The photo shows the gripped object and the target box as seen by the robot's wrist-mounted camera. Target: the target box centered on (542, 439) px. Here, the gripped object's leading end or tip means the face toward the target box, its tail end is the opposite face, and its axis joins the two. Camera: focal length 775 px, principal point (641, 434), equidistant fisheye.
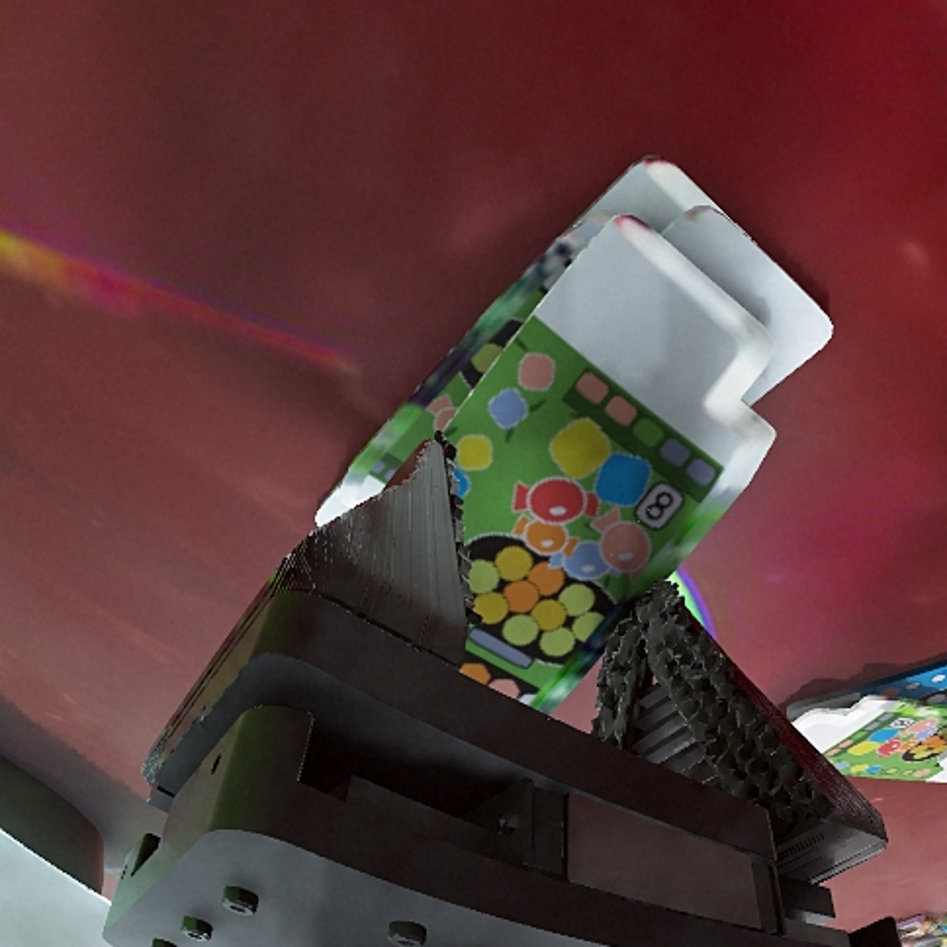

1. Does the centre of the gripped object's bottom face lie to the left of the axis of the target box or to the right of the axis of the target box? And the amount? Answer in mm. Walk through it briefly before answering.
Leading end at (532, 543), target box at (542, 439)
Gap along the axis ≈ 27.3 mm
Pushed straight on, it lands at (536, 459)
Its miss has a component of 4.7 px to the left
Scale that way ≈ 4.23 px/mm
Offset = 4.7 / 4.23 = 1.1 mm
=> left, 1.1 mm
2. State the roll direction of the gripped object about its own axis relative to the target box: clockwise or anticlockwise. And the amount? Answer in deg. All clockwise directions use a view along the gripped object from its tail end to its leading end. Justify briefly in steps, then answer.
Across its leading end, its midline runs from (373, 744) to (731, 298)
Matched to the target box, that would run from (371, 743) to (732, 299)
So it's rolled about 0°
=> 0°
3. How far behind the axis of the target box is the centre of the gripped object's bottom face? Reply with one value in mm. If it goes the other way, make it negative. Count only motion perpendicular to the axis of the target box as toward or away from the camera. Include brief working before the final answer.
Leading end at (532, 543), target box at (542, 439)
Gap along the axis ≈ 27.3 mm
Pushed straight on, it lands at (536, 459)
Its miss has a component of 20.8 px away from the viewer
Scale that way ≈ 3.23 px/mm
Offset = 20.8 / 3.23 = 6.4 mm
=> +6.4
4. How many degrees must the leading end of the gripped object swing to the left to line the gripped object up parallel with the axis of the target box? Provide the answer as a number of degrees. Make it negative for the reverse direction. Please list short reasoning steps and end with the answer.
Leading end at (532, 543)
10 mm back along its center line: (540, 566)
If it were straight, that would be at (531, 579)
The difference has a component of 8.0 px to the right
At about 4.93 px/mm, that's 8.0 / 4.93 = 1.6 mm
Its tail end leans asin(1.6 / 10) = 9° that way, so its leading end points to the left
=> -9
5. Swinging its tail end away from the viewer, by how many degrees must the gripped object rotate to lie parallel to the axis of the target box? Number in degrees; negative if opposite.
+20
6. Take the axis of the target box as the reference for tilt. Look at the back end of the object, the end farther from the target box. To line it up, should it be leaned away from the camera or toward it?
Away
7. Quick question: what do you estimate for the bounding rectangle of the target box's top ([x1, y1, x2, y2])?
[338, 210, 829, 616]
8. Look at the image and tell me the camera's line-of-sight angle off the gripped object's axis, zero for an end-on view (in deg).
28°
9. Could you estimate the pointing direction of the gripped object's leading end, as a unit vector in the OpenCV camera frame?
[-0.27, -0.32, 0.91]
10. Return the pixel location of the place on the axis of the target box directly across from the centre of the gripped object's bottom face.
(538, 523)
